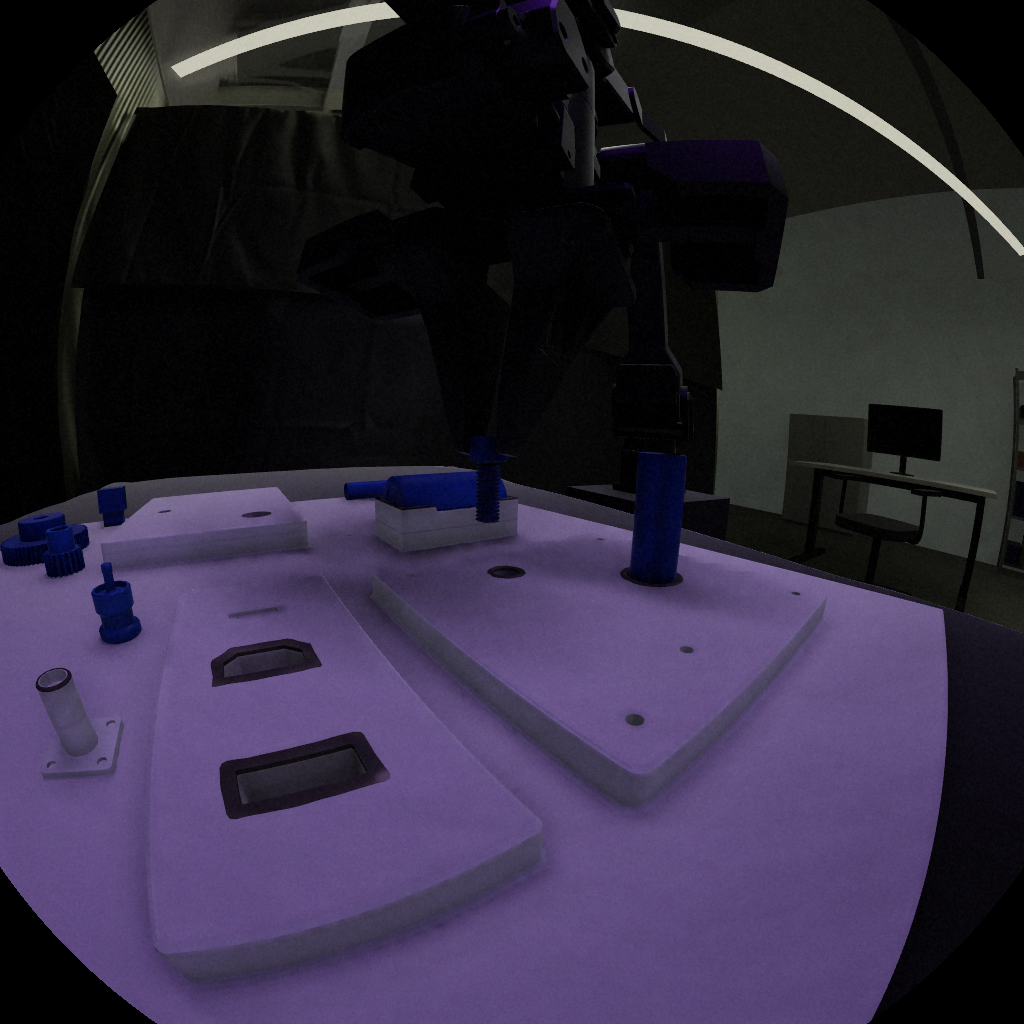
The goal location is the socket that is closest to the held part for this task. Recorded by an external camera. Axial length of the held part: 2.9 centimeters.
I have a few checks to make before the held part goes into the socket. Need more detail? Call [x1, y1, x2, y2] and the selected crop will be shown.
[370, 440, 590, 660]
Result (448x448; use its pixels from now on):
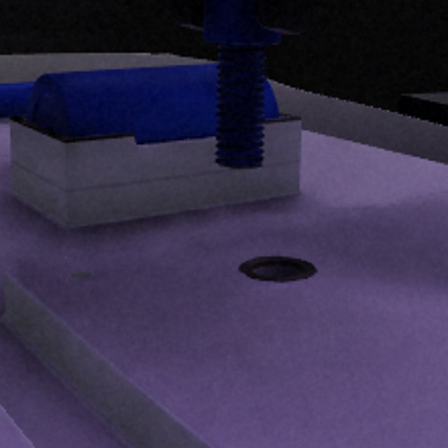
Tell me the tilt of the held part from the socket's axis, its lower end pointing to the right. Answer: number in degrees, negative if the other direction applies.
-1
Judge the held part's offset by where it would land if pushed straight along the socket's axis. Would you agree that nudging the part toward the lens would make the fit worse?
No
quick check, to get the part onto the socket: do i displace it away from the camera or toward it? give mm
toward the camera, 7 mm
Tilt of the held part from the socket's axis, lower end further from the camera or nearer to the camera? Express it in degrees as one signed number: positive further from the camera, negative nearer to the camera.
-1
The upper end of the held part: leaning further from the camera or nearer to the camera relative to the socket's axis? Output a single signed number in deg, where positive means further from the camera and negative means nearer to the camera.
1
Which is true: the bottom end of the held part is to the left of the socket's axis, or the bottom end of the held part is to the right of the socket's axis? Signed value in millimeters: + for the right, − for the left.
-7
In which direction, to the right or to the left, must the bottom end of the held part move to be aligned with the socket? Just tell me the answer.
Right
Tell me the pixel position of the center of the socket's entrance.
(277, 268)
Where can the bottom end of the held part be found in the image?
(239, 164)
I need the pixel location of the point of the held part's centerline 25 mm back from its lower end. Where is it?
(245, 14)
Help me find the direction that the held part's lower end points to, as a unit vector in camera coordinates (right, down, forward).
[-0.05, 0.98, 0.17]
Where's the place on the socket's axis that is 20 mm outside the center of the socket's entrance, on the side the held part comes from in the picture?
(280, 148)
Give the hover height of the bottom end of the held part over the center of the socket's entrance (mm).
16 mm
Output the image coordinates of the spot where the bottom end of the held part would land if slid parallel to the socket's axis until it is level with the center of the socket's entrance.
(238, 254)
